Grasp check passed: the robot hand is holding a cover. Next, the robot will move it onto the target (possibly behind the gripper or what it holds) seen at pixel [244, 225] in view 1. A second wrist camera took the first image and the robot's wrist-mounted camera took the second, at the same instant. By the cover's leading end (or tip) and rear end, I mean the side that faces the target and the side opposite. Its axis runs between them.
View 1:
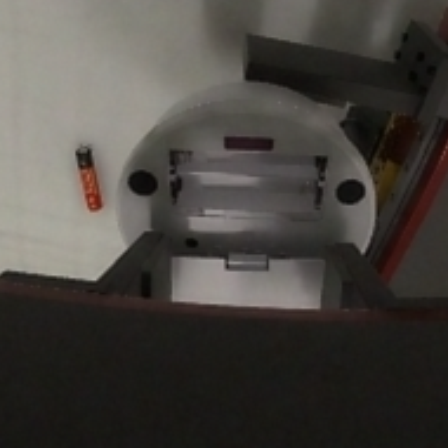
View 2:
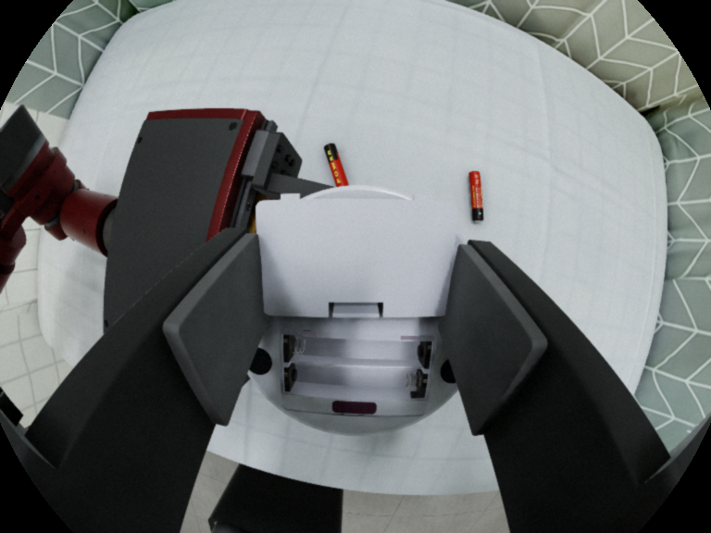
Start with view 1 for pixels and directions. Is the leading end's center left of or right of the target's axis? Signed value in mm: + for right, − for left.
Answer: 1.5

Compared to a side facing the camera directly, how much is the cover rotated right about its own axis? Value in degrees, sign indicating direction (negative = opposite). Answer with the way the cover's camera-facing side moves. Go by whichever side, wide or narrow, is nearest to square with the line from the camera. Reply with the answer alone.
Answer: -3

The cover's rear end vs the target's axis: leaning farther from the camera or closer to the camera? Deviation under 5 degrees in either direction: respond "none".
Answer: Closer

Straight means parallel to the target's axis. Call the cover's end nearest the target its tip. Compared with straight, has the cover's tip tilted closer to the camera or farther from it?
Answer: Farther from the camera.

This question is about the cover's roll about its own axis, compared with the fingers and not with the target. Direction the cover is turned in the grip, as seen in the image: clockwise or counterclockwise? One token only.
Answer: counterclockwise

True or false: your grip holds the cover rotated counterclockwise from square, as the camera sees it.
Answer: True

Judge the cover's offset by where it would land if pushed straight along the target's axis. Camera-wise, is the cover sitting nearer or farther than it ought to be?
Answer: farther

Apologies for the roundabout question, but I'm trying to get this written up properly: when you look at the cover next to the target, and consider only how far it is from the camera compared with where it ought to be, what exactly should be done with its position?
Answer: Move it closer to the camera
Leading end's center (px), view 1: (247, 256)
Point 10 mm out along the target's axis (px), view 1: (243, 245)
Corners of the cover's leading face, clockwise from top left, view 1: (229, 252), (266, 253), (266, 260), (229, 259)
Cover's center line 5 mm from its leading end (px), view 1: (247, 264)
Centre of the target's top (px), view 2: (359, 325)
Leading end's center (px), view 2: (355, 297)
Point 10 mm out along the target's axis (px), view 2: (359, 334)
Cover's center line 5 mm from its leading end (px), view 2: (355, 304)
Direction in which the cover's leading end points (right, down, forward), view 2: [-0.01, -0.25, 0.97]
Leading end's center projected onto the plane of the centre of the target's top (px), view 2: (355, 294)
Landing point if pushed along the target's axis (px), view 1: (248, 246)

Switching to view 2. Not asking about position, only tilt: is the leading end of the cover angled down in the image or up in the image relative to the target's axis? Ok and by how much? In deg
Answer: 12 degrees up
